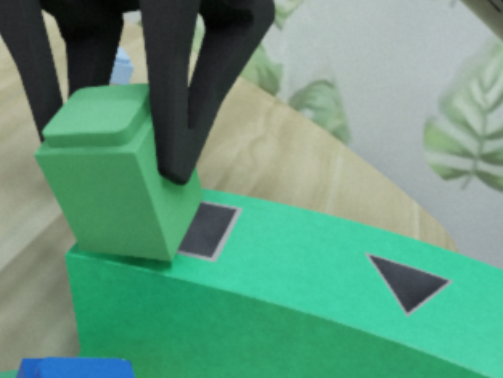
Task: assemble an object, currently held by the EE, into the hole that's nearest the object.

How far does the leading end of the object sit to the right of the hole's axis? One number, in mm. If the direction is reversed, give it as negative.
-11.4
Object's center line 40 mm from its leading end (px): (101, 116)
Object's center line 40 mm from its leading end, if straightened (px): (129, 104)
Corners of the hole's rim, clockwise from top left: (150, 194), (237, 209), (211, 257), (114, 238)
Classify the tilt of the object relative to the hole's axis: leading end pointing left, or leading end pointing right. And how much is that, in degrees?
Right, 11°
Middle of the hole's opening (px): (178, 222)
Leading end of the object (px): (143, 223)
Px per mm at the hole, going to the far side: 1.5
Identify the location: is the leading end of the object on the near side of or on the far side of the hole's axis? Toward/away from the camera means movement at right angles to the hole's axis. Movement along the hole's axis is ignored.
Near side
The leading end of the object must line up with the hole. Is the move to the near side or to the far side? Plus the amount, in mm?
Far side, 9.0 mm
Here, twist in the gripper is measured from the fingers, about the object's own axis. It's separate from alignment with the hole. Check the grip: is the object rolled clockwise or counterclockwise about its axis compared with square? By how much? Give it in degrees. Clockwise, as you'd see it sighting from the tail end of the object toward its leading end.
0°
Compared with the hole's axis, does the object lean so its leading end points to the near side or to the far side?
Far side
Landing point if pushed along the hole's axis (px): (145, 237)
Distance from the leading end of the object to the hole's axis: 14.6 mm
